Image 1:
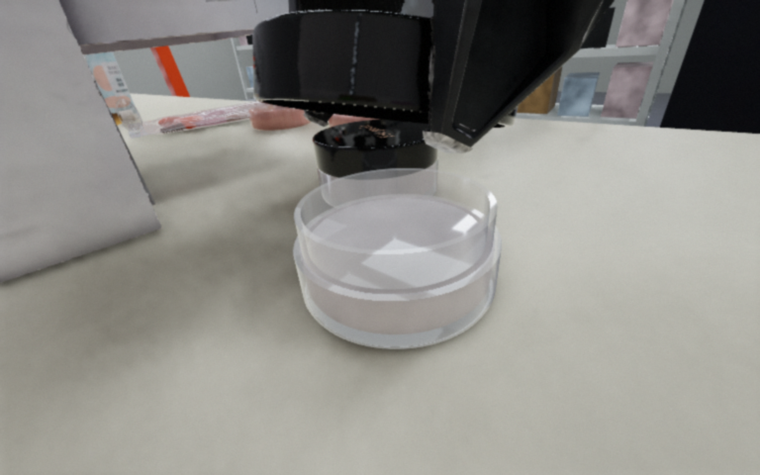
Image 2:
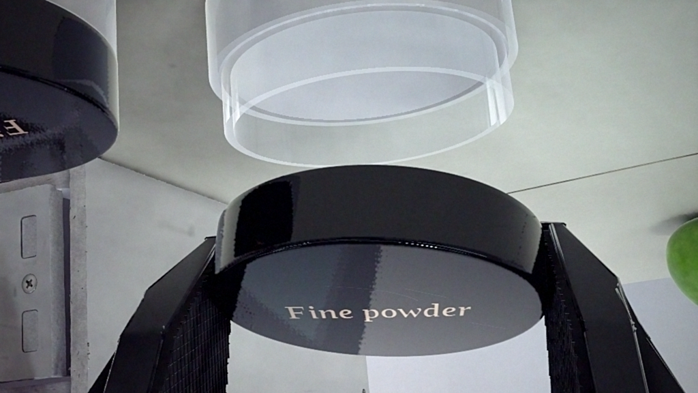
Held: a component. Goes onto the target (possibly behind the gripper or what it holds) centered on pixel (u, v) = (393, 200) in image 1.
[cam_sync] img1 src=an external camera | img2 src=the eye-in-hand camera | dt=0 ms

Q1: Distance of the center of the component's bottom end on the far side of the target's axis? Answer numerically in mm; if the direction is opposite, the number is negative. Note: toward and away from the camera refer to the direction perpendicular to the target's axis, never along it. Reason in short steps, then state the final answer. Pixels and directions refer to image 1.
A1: Image 1: leading end at [384, 115], target at [393, 200]
Image 2: leading end at [379, 242], target at [369, 125]
Let g be the gap along the axis, d the offset away from image 1's camera, and s the offset to the right in image 1
s ≈ -1.1 mm
In image 1 it looks 18.0 mm out along the axis: 0.91 g + 0.41 d = 18.0
In image 2 it looks -0.3 mm across the axis (right is positive): -0.9 d + 0.43 s = -0.3
Solving: g = 19.9 mm, d = -0.2 mm
Final answer: -0.2
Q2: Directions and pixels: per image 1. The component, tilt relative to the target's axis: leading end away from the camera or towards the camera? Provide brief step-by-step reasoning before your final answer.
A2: If it were straight, the component would be seen about 80° from end-on
It's seen about 92° from end-on
Its back end leans 92 - 80 = 12° away from the camera, so its leading end points towards the camera
Final answer: Towards
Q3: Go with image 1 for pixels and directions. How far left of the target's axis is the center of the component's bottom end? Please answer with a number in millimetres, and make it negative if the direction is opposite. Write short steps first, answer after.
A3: Leading end at [384, 115], target at [393, 200]
Gap along the axis ≈ 19.8 mm
Pushed straight on, it lands at [389, 200]
Its miss has a component of 4.4 px left
Scale that way ≈ 4.11 px/mm
Offset = 4.4 / 4.11 = 1.1 mm
Final answer: +1.1
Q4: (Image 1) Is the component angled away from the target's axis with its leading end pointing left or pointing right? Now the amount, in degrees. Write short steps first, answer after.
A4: Leading end at [384, 115]
10 mm back along its center line: [389, 63]
If it were straight, that would be at [381, 62]
The difference has a component of 8.0 px right
At about 4.99 px/mm, that's 8.0 / 4.99 = 1.6 mm
Its back end leans asin(1.6 / 10) = 9° that way, so its leading end points left
Final answer: Left, 9°
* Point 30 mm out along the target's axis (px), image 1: [386, 61]
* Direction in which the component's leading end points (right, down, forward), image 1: [-0.10, 0.95, 0.31]
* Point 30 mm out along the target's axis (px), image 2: [387, 305]
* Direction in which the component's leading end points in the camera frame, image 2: [0.05, -0.89, 0.46]
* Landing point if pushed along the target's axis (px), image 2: [367, 127]
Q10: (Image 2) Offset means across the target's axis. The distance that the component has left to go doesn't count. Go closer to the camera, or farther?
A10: Closer.
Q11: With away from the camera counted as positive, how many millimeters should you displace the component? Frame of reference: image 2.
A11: -1.0 mm
